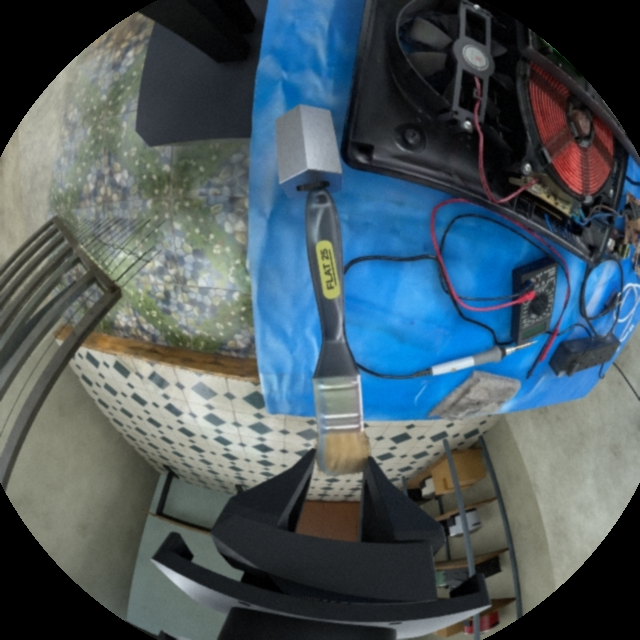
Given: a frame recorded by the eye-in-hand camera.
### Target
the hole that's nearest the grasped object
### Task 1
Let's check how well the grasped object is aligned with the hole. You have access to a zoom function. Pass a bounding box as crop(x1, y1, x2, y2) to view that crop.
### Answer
crop(230, 130, 400, 300)
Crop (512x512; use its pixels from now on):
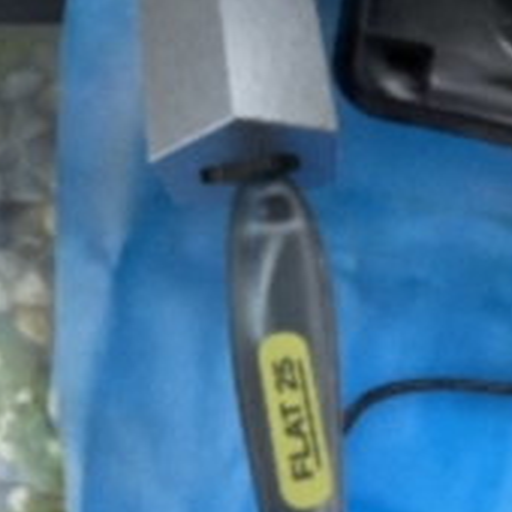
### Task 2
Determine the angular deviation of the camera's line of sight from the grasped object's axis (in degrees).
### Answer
56.9 deg
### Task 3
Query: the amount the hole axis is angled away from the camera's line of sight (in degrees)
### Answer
62.0 deg
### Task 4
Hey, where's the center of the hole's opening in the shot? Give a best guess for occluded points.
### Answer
[249, 169]
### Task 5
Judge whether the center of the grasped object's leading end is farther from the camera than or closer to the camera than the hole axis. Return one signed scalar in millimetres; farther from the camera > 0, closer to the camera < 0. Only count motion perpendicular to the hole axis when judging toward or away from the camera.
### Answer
0.2
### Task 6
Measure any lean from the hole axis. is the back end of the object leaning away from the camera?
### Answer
no
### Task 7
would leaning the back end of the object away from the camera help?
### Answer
yes
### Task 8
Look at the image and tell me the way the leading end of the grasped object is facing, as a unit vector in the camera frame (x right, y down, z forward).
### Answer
[-0.10, -0.99, 0.04]
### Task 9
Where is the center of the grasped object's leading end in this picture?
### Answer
[263, 170]
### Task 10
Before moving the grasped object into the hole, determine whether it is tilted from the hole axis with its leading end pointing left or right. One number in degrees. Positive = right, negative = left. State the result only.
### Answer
0.4
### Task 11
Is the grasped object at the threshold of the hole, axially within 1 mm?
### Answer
yes
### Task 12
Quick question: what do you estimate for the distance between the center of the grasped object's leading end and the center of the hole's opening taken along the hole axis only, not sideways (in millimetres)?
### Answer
0.6 mm
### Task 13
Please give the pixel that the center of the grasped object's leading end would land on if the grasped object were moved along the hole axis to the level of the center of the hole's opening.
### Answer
[262, 168]
